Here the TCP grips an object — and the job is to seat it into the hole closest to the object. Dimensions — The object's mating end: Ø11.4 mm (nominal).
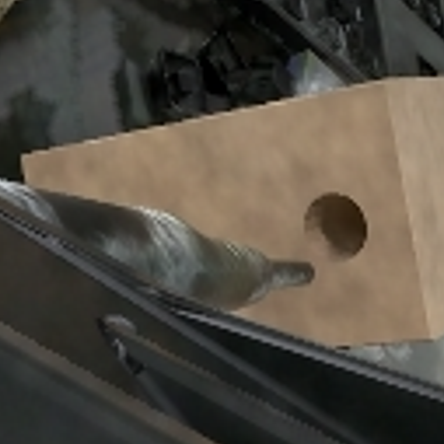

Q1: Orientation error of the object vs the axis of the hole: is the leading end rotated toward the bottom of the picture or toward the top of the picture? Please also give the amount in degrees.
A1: Down, 7°
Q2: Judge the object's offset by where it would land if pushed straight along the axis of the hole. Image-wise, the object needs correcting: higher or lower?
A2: Higher
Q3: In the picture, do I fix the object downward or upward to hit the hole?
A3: Fix it upward in the picture.
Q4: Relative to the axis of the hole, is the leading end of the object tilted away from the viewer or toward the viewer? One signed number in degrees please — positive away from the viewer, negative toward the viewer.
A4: 7
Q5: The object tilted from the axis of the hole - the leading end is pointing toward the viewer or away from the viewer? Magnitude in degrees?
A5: Away, 7°
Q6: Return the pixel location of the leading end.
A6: (302, 273)
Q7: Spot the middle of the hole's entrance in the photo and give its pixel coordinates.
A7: (334, 227)
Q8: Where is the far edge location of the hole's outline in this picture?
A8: (305, 238)
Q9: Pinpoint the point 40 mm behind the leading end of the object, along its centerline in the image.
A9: (194, 277)
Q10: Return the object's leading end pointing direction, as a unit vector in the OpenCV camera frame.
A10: [0.41, 0.09, 0.91]
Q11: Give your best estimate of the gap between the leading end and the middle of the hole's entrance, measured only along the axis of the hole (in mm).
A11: 15 mm
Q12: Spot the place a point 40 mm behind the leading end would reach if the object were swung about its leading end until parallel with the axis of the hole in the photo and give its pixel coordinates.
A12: (174, 320)
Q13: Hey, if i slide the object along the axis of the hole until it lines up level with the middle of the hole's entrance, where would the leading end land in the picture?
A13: (338, 259)
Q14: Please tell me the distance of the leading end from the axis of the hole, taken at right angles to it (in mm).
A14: 6 mm
